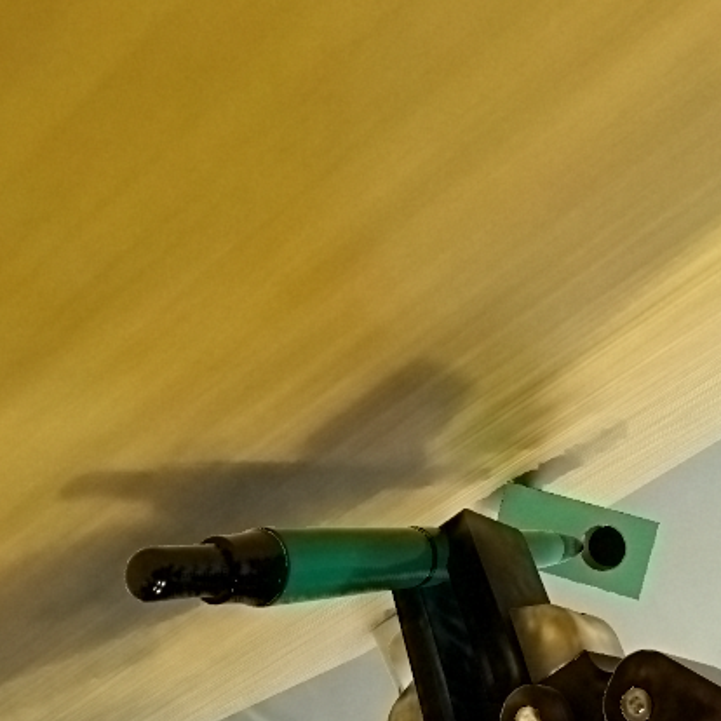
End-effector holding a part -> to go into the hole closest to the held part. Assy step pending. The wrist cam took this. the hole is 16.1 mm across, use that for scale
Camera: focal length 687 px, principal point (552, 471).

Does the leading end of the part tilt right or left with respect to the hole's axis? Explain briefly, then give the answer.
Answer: Leading end at (579, 546)
50 mm back along its center line: (500, 551)
If it were straight, that would be at (555, 550)
The difference has a component of 55.8 px left
At about 4.2 px/mm, that's 55.8 / 4.2 = 13.3 mm
Its rear end leans asin(13.3 / 50) = 15° that way, so its leading end points right
So: right
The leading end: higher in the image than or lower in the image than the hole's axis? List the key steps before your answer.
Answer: Leading end at (579, 546), hole at (602, 547)
Gap along the axis ≈ 33.0 mm
Pushed straight in, it lands at (589, 544)
Its miss has a component of 3.6 px toward the top of the picture
Scale that way ≈ 2.87 px/mm
Offset = 3.6 / 2.87 = 1.3 mm
So: higher
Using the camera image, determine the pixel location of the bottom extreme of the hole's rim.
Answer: (602, 571)
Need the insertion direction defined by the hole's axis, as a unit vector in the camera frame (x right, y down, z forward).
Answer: [0.15, 0.09, 0.99]
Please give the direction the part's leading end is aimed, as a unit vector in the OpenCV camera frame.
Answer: [0.41, 0.07, 0.91]
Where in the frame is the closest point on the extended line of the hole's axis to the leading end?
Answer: (594, 550)
